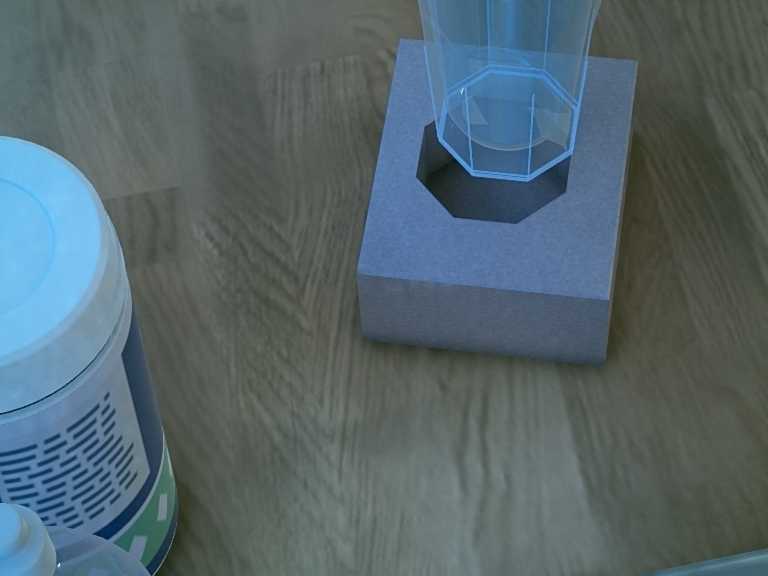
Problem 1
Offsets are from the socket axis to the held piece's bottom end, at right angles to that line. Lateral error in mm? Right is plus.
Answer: 6.0 mm
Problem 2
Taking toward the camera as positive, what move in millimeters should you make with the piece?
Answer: 15.1 mm
